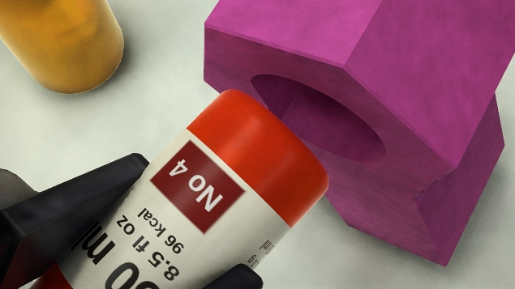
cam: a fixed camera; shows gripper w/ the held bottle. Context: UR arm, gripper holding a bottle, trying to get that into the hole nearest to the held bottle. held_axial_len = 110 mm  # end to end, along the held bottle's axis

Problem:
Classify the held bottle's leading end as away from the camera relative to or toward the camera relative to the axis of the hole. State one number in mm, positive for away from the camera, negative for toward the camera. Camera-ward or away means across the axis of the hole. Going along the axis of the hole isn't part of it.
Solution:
-8.5
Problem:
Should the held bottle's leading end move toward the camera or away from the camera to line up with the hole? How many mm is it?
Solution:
8.5 mm away
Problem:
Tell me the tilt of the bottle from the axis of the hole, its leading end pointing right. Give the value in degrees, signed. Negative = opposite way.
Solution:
13
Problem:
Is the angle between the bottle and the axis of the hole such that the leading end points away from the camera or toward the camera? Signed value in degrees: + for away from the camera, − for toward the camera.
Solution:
-9
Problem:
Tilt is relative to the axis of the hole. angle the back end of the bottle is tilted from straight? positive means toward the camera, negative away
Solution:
-9°
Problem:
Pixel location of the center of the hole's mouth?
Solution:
[316, 120]
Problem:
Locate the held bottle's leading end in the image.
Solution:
[283, 132]
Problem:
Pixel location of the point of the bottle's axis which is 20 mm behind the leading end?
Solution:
[221, 196]
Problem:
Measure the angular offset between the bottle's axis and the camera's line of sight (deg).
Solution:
83
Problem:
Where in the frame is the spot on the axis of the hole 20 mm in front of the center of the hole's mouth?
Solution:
[275, 190]
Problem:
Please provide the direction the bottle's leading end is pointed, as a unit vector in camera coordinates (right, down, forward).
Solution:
[0.68, -0.72, 0.15]
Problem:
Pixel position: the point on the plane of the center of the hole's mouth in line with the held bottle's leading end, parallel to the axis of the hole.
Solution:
[303, 99]
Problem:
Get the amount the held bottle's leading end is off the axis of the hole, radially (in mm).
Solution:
10.0
